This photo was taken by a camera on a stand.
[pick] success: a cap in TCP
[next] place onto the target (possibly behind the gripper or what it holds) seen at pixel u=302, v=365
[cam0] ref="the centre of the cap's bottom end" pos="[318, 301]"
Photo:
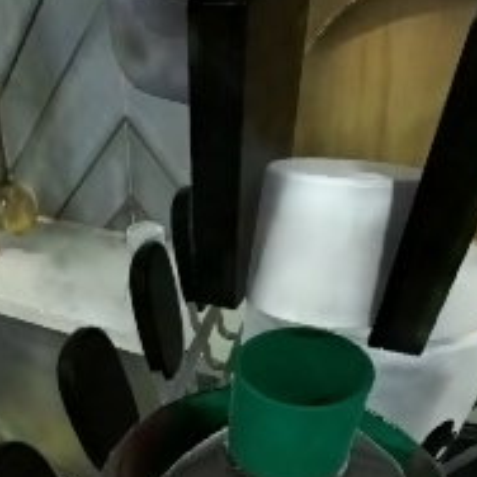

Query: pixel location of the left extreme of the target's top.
[234, 355]
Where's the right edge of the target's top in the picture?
[375, 375]
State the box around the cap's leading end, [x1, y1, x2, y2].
[244, 279, 396, 329]
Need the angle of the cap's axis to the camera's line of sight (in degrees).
73°
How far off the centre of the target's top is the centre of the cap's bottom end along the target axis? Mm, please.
2.7 mm
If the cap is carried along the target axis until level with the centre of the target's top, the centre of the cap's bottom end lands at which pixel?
[315, 317]
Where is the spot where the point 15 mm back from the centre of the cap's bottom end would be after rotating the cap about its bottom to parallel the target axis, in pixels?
[341, 200]
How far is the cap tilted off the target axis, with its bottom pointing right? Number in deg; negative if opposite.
-1
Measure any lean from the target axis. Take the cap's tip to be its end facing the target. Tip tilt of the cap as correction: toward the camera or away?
As correction, the tip should be tilted 13° away from the camera.
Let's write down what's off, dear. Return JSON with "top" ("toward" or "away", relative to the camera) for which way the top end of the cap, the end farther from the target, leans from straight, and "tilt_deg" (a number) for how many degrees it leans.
{"top": "away", "tilt_deg": 13}
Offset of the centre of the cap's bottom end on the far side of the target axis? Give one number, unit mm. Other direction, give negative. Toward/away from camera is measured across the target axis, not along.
+13.1
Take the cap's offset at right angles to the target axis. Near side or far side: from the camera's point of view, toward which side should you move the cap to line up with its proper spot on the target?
Near side
